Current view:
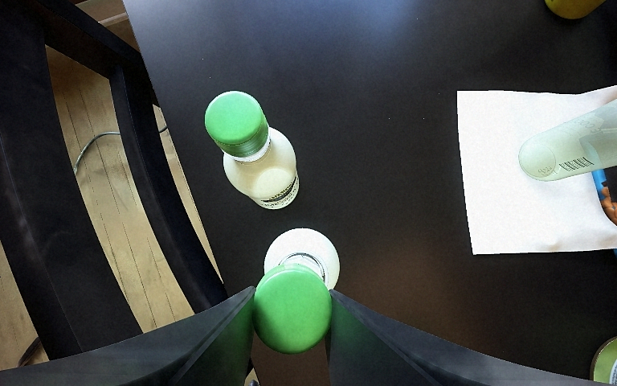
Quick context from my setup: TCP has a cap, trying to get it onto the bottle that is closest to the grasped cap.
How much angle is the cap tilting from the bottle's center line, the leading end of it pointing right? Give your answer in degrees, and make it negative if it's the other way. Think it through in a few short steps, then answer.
Leading end at (291, 299)
10 mm back along its center line: (292, 306)
If it were straight, that would be at (289, 305)
The difference has a component of 2.6 px right
At about 3.1 px/mm, that's 2.6 / 3.1 = 0.8 mm
Its back end leans asin(0.8 / 10) = 5° that way, so its leading end points left
=> -5

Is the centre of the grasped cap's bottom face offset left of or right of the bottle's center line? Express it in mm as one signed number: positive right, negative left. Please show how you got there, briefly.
Leading end at (291, 299), bottle at (298, 283)
Gap along the axis ≈ 11.1 mm
Pushed straight on, it lands at (292, 293)
Its miss has a component of 6.2 px left
Scale that way ≈ 2.52 px/mm
Offset = 6.2 / 2.52 = 2.5 mm
=> -2.5

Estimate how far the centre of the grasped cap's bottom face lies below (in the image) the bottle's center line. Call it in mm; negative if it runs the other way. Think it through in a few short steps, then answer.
Leading end at (291, 299), bottle at (298, 283)
Gap along the axis ≈ 11.1 mm
Pushed straight on, it lands at (292, 293)
Its miss has a component of 9.7 px down in the image
Scale that way ≈ 2.62 px/mm
Offset = 9.7 / 2.62 = 3.7 mm
=> 3.7
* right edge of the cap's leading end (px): (326, 298)
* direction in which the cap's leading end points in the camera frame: [-0.09, 0.15, 0.99]
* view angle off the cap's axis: 12 degrees
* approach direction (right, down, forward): [-0.01, 0.15, 0.99]
